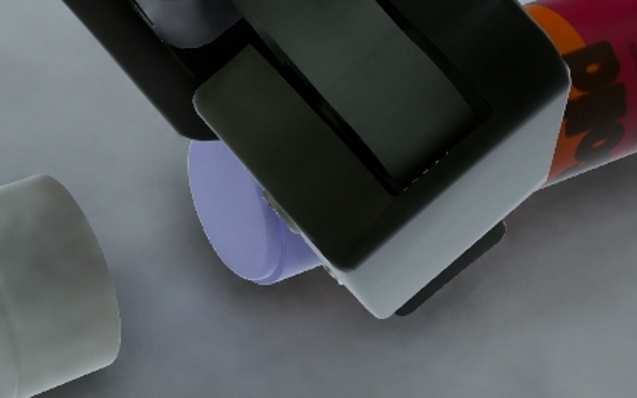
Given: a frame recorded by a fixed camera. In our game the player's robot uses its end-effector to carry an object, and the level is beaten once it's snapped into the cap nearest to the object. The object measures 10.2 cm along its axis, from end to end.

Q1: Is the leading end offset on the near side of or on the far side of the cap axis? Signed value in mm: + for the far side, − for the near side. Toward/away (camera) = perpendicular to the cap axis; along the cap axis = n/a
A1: -1.3

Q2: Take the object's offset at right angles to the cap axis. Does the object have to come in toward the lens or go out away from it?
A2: out

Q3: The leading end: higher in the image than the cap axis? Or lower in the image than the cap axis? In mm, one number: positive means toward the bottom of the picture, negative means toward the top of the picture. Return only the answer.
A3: -1.4

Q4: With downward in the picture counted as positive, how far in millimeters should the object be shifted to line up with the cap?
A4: +1.4 mm

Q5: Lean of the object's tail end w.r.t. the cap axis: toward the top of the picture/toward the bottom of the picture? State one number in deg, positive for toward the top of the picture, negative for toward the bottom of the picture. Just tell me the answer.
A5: 0

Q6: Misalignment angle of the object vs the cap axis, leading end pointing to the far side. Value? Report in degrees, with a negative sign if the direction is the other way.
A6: 1

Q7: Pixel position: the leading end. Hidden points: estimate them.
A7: [226, 204]

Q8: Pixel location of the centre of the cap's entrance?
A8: [72, 270]

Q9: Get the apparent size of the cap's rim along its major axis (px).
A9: 187

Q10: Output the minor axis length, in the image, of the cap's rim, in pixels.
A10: 61

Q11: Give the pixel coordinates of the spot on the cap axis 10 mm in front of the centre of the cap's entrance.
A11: [134, 248]

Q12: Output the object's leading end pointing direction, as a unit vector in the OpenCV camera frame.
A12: [-0.86, 0.33, -0.40]

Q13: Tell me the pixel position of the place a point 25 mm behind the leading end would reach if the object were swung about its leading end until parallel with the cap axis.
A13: [363, 155]

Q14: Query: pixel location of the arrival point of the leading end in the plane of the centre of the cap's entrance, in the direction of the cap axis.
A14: [72, 260]
